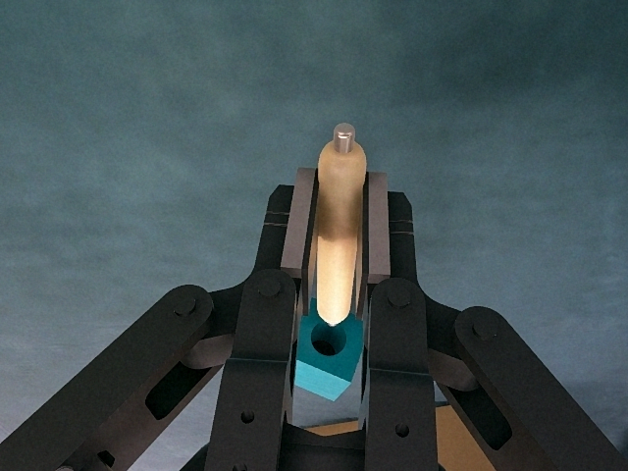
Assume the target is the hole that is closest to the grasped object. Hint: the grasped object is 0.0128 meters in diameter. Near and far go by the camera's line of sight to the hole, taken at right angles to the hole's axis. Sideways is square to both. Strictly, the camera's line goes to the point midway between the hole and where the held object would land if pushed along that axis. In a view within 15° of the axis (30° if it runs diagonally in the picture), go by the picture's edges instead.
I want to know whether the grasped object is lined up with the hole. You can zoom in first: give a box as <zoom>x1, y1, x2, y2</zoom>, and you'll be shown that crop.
<zoom>270, 230, 420, 380</zoom>
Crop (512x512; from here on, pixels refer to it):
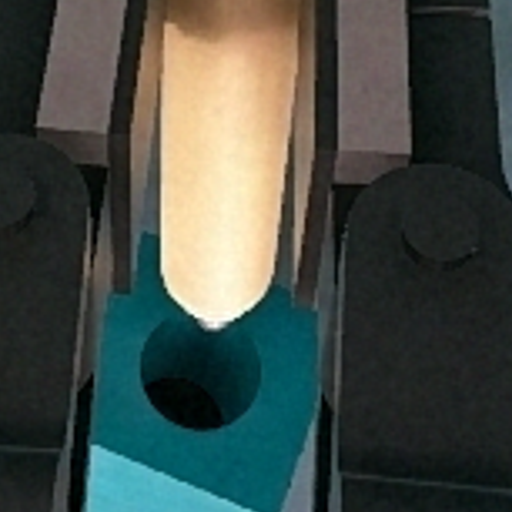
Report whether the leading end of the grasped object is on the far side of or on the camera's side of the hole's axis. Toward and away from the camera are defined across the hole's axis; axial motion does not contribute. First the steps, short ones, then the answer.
Leading end at [213, 318], hole at [200, 369]
Gap along the axis ≈ 1.9 mm
Pushed straight in, it lands at [211, 323]
Its miss has a component of 46.4 px away from the camera
Scale that way ≈ 8.23 px/mm
Offset = 46.4 / 8.23 = 5.6 mm
Answer: Far side
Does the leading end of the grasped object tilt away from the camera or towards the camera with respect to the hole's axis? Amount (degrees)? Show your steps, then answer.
Leading end at [213, 318]
50 mm back along its center line: [229, 61]
If it were straight, that would be at [278, 171]
The difference has a component of 87.0 px away from the camera
At about 9.84 px/mm, that's 87.0 / 9.84 = 8.8 mm
Its back end leans asin(8.8 / 50) = 10° that way, so its leading end points towards the camera
Answer: Towards, 10°
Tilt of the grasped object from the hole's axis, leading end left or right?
Right
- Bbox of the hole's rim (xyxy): [139, 309, 261, 430]
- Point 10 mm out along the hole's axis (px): [210, 347]
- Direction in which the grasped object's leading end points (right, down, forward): [0.00, 0.63, 0.78]
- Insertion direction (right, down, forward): [-0.09, 0.43, 0.90]
